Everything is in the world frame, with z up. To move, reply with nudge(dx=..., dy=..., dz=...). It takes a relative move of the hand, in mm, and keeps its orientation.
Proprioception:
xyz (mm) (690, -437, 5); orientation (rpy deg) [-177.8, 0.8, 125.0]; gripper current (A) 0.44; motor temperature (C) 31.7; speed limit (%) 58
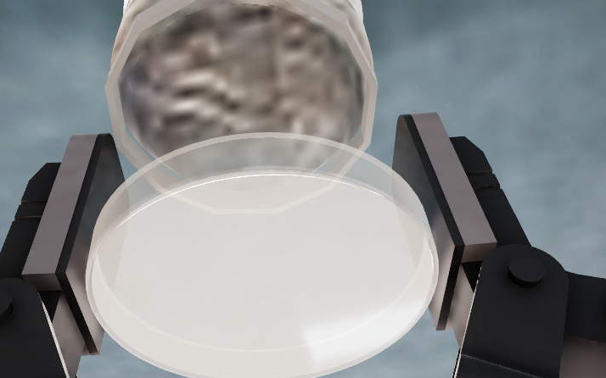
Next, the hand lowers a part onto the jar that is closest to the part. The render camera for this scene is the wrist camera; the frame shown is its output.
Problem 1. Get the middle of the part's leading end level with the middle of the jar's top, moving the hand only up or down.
nudge(dx=0, dy=0, dz=-26)

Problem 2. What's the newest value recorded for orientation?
[-177.8, 0.8, 125.0]
